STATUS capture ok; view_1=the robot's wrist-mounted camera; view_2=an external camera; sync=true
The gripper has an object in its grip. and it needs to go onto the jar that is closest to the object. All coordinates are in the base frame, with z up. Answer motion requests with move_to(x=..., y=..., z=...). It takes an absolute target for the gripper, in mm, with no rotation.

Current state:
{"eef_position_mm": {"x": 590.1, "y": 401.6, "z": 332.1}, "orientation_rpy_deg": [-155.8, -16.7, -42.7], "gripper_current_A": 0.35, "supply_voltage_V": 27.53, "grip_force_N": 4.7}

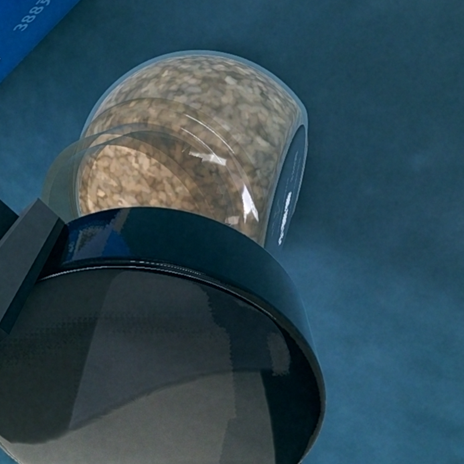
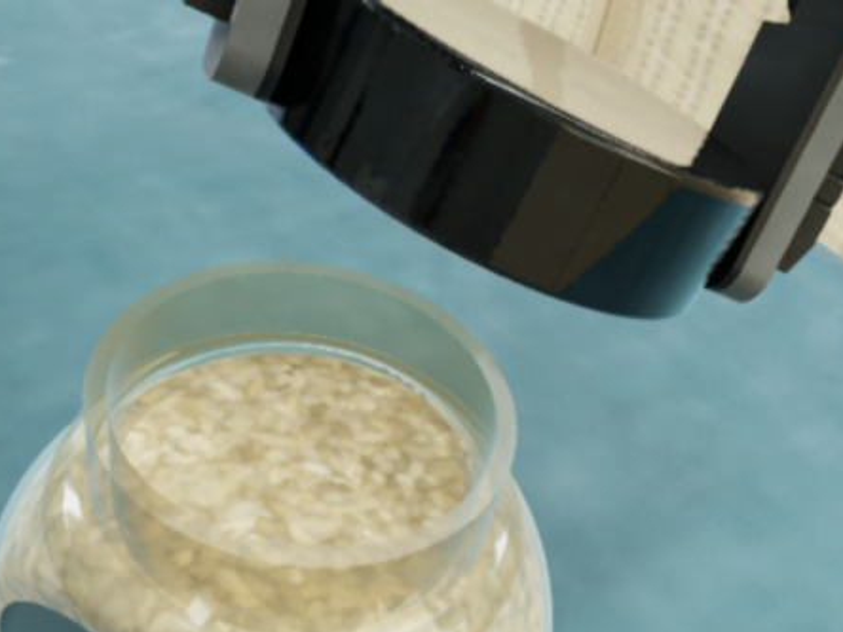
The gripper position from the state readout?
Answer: {"x": 590.1, "y": 401.6, "z": 332.1}
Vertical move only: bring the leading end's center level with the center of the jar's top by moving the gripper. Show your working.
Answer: Now at {"x": 590.1, "y": 401.6, "z": 332.1}
Move by {"x": 0.0, "y": 0.0, "z": -27.4}
x: 590.1 + 0.0 = 590.1
y: 401.6 + 0.0 = 401.6
z: 332.1 - 27.4 = 304.7
Final answer: move_to(x=590.1, y=401.6, z=304.7)
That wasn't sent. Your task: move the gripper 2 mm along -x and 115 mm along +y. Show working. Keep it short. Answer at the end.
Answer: Now at {"x": 590.1, "y": 401.6, "z": 332.1}
Move by {"x": -2.0, "y": 115.0, "z": 0.0}
x: 590.1 - 2.0 = 588.1
y: 401.6 + 115.0 = 516.6
z: 332.1 + 0.0 = 332.1
Final answer: move_to(x=588.1, y=516.6, z=332.1)
